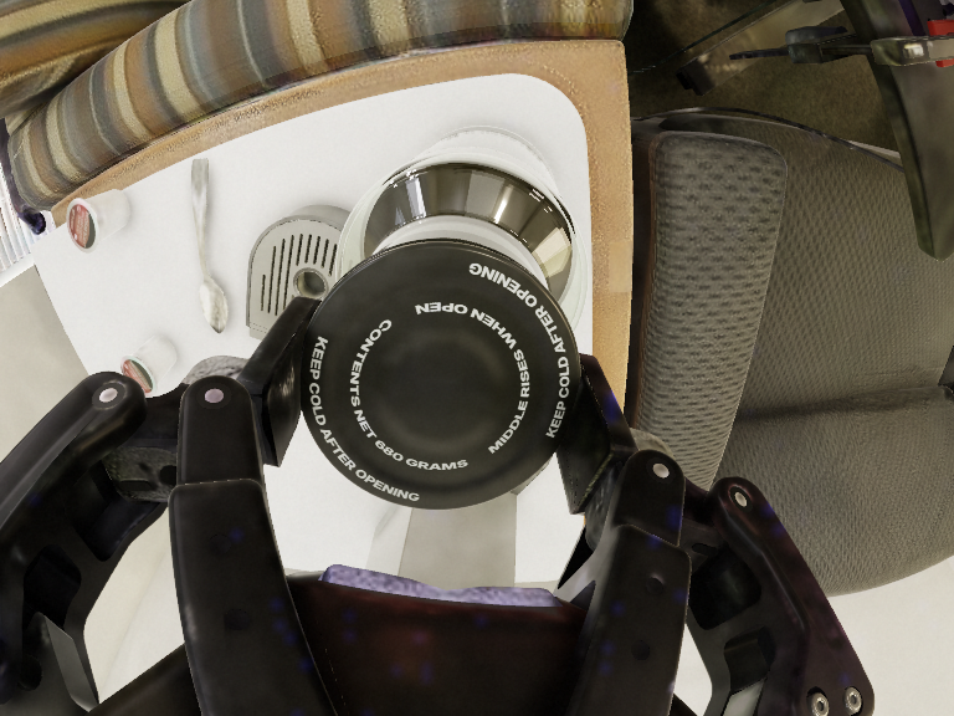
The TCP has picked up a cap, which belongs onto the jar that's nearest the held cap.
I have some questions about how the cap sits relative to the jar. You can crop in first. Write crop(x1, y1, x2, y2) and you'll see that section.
crop(250, 130, 630, 510)
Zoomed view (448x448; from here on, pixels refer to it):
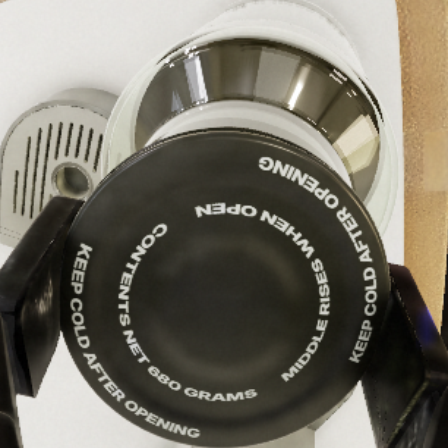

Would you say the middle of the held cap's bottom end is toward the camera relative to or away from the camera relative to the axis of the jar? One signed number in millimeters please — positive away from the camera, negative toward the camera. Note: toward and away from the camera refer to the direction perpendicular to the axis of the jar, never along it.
0.3

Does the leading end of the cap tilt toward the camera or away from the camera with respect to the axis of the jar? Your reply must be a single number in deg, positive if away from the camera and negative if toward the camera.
19

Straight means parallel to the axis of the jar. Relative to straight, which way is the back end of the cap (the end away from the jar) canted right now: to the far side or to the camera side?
Camera side

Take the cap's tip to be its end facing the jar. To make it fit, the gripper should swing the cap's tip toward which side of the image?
Right

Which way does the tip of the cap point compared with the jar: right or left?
Left

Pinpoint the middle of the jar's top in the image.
(233, 237)

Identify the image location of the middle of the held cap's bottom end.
(223, 293)

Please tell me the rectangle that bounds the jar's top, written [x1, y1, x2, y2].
[115, 118, 357, 331]

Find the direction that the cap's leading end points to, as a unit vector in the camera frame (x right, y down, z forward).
[-0.11, -0.29, 0.95]

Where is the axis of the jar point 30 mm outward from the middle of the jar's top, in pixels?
(213, 317)

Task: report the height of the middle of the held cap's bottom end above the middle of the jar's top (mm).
21.5 mm

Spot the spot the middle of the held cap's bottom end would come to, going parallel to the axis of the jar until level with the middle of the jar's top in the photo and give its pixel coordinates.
(235, 239)

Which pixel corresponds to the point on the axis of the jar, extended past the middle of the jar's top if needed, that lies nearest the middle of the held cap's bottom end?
(220, 291)
